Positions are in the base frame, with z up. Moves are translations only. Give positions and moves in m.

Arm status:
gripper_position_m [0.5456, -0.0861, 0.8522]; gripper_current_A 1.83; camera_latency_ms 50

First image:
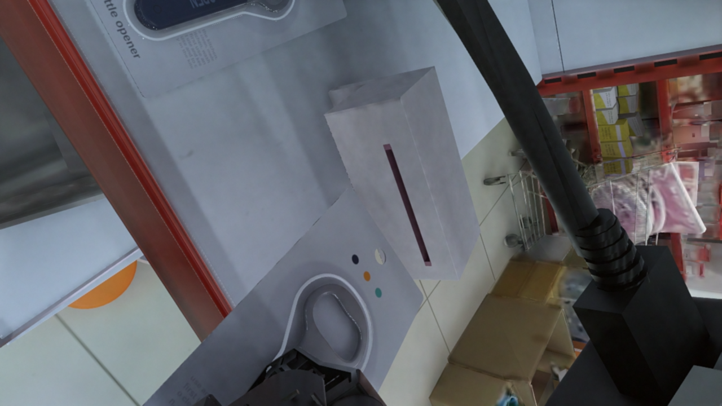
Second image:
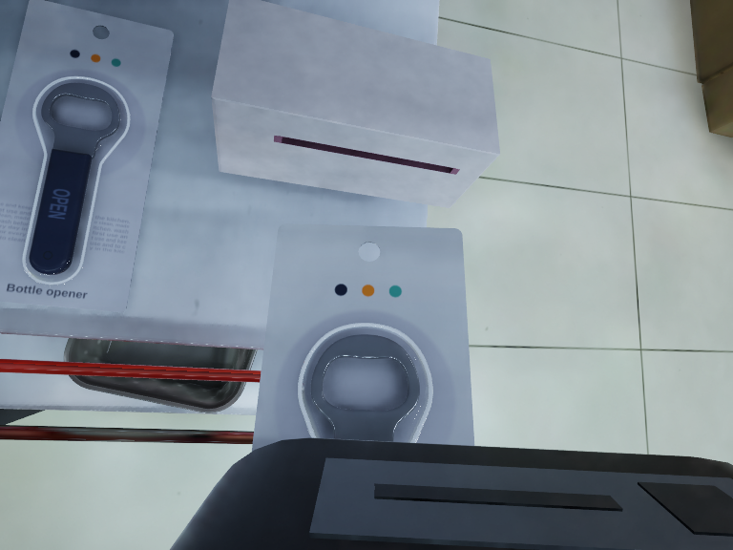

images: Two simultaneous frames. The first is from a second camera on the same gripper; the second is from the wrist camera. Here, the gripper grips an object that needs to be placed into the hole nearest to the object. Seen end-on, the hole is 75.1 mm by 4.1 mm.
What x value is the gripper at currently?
0.5456
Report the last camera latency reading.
50 ms
